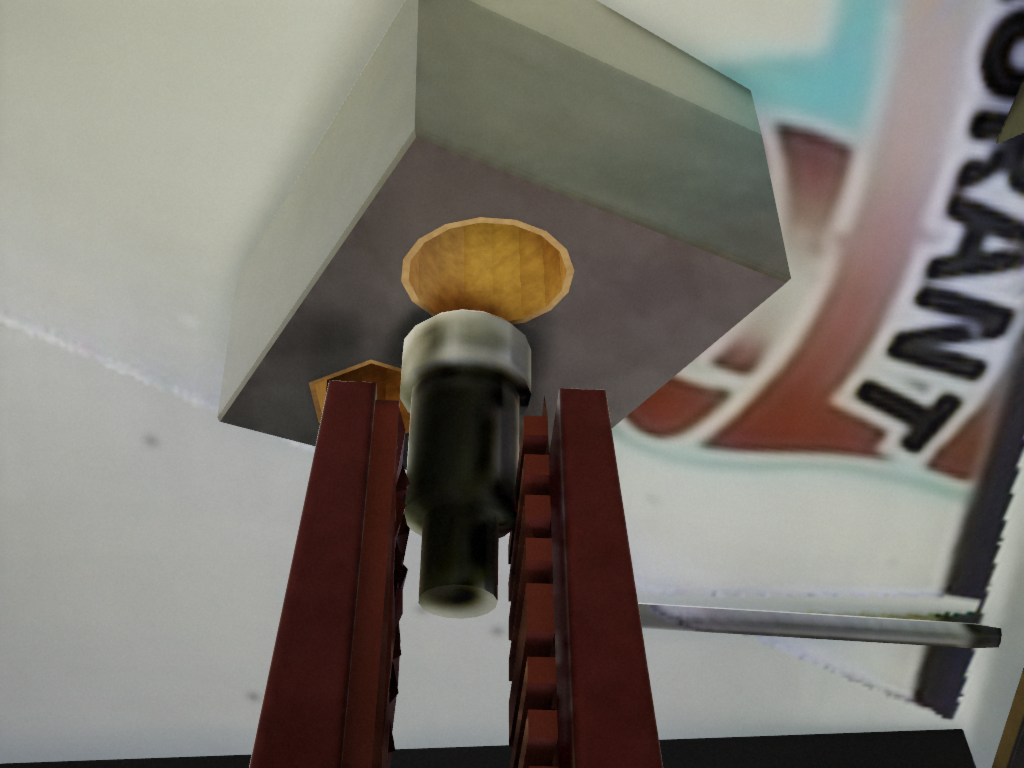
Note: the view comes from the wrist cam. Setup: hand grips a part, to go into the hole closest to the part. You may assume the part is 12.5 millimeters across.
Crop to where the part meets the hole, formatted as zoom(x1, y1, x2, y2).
zoom(210, 110, 800, 700)
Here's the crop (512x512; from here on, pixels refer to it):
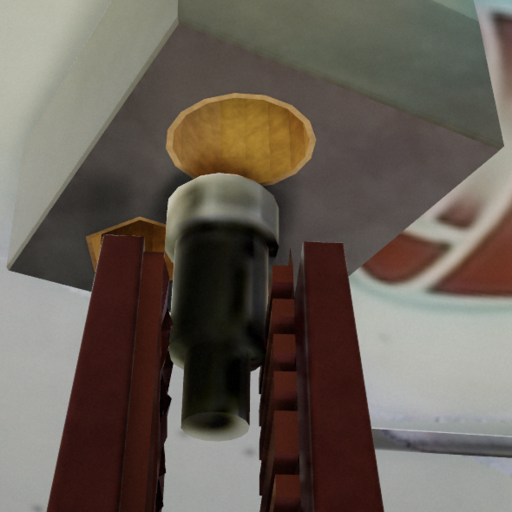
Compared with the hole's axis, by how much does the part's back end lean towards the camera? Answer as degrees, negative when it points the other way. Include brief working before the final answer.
Leading end at [223, 202]
20 mm back along its center line: [217, 356]
If it were straight, that would be at [223, 358]
The difference has a component of 2.1 px towards the camera
At about 4.52 px/mm, that's 2.1 / 4.52 = 0.5 mm
Its back end leans asin(0.5 / 20) = 1° that way, so its leading end points away from the camera
=> 1
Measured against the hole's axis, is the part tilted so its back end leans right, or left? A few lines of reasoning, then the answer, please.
Leading end at [223, 202]
20 mm back along its center line: [217, 356]
If it were straight, that would be at [223, 358]
The difference has a component of 6.2 px left
At about 9.71 px/mm, that's 6.2 / 9.71 = 0.6 mm
Its back end leans asin(0.6 / 20) = 2° that way, so its leading end points right
=> left
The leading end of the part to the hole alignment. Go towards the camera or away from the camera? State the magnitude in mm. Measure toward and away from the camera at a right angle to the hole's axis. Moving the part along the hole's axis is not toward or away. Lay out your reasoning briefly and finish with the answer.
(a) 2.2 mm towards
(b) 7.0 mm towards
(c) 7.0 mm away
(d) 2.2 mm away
Leading end at [223, 202], hole at [240, 144]
Gap along the axis ≈ 2.9 mm
Pushed straight in, it lands at [223, 182]
Its miss has a component of 38.3 px away from the camera
Scale that way ≈ 5.5 px/mm
Offset = 38.3 / 5.5 = 7.0 mm
=> b
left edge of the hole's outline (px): [171, 144]
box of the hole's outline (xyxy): [172, 97, 309, 185]
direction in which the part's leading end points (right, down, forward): [0.01, -0.81, 0.58]
